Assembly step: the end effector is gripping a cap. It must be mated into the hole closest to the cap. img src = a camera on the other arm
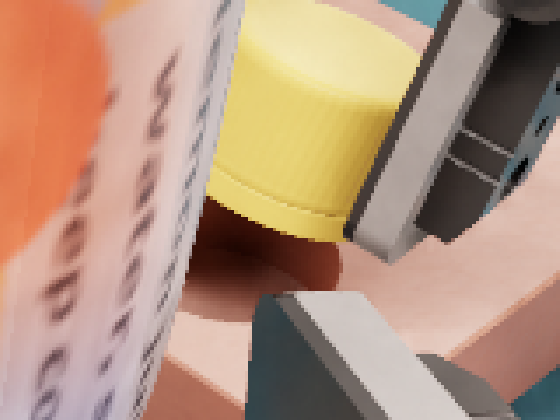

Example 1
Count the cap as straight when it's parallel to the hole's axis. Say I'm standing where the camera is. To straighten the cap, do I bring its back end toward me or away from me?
Toward
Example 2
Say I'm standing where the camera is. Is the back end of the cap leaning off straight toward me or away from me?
Away
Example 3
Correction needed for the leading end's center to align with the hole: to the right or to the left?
Left
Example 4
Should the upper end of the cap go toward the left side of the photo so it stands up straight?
Yes
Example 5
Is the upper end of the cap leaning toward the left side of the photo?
No
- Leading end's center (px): (276,177)
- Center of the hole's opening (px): (227,249)
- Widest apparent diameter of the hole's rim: 229 px
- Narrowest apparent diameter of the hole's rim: 137 px
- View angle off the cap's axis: 66 deg
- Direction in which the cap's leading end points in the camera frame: [-0.27, 0.81, 0.52]
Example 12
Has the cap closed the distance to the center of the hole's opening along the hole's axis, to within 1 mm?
No
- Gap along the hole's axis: 15.6 mm
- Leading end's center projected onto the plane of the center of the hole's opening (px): (258,266)
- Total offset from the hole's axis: 5.2 mm
